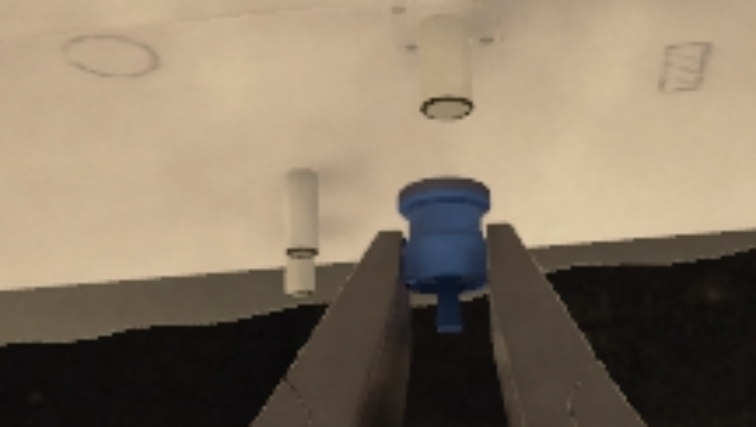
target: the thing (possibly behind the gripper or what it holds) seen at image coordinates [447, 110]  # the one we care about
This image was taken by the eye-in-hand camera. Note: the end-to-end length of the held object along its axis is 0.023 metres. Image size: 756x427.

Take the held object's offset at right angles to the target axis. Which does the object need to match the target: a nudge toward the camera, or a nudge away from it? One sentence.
It needs a nudge toward the camera.
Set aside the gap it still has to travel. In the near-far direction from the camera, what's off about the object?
It's too far from the camera.
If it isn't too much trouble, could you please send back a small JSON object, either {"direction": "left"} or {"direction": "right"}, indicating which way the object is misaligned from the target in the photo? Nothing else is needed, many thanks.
{"direction": "left"}
